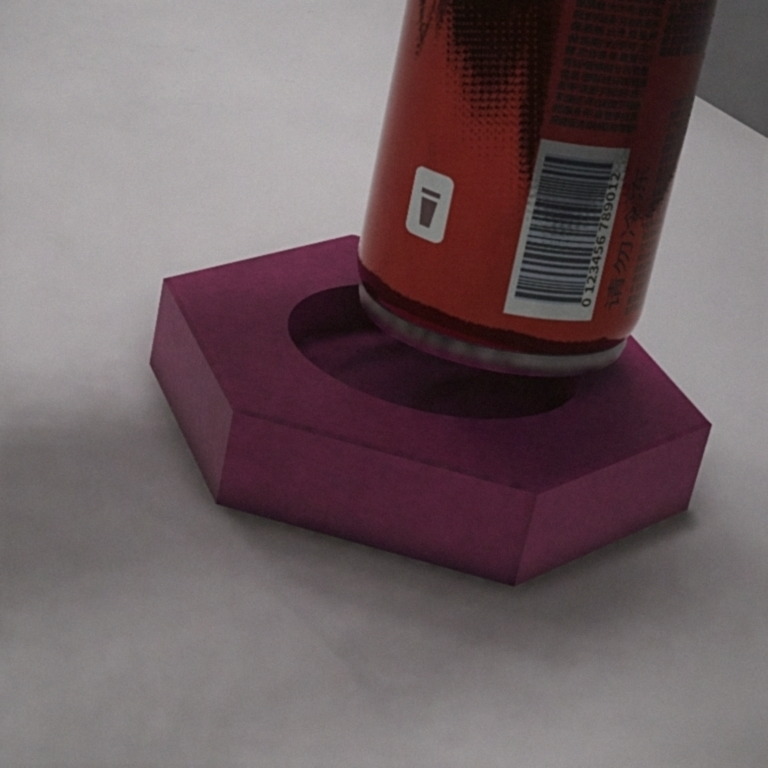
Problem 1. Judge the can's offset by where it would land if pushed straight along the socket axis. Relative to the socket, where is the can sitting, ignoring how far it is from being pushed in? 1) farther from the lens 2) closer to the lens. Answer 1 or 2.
1
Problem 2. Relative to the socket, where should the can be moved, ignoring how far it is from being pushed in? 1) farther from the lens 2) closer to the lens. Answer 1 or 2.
2
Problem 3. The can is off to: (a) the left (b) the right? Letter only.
b
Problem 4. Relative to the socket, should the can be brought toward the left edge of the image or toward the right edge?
It should be brought toward the left edge.
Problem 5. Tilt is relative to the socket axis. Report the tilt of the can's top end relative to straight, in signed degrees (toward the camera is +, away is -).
-4°
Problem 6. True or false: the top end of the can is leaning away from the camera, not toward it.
True
